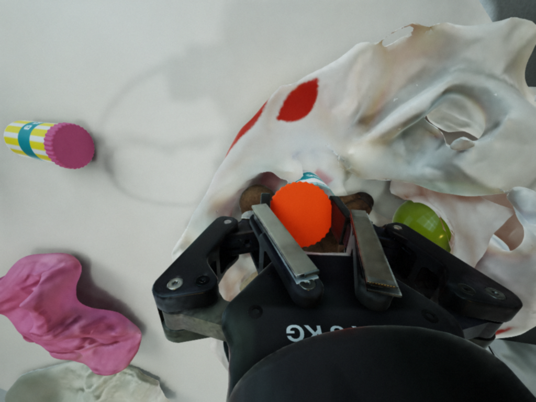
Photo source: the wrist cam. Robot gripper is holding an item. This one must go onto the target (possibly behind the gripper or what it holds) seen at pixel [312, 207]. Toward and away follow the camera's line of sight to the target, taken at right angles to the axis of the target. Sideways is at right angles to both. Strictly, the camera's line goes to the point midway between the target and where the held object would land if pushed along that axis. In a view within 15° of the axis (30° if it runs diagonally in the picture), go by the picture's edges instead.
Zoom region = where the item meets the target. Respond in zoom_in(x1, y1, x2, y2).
zoom_in(240, 140, 400, 300)
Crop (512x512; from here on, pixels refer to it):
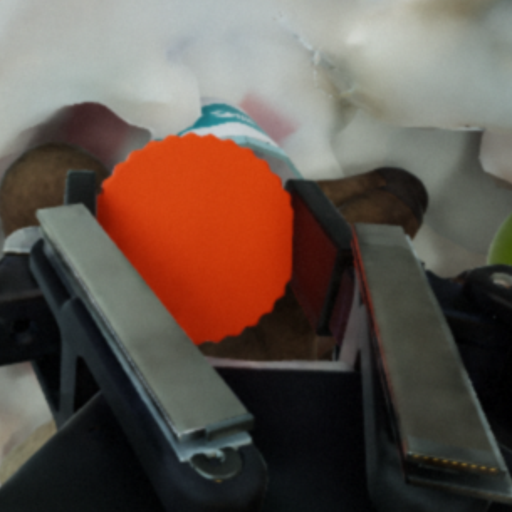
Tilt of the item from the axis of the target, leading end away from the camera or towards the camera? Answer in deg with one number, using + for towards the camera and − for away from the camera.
-26
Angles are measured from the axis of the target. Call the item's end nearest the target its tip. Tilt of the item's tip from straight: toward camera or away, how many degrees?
Away, 26°
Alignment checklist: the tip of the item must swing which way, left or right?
right
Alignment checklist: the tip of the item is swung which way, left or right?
left
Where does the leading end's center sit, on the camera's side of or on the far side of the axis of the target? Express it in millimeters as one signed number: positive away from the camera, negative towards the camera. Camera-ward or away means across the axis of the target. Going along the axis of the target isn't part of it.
-10
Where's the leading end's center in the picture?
[189, 237]
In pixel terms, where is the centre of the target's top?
[231, 217]
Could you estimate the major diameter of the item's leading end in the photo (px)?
205 px
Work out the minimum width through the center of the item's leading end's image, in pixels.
202 px
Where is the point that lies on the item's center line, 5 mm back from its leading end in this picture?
[192, 238]
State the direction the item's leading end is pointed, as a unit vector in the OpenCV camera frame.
[-0.03, 0.02, 1.00]
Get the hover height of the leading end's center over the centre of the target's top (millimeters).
20 mm
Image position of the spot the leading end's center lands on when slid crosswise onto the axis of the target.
[247, 255]
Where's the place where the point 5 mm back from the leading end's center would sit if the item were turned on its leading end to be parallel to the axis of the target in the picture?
[192, 247]
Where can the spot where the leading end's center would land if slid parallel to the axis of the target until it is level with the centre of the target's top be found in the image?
[179, 200]
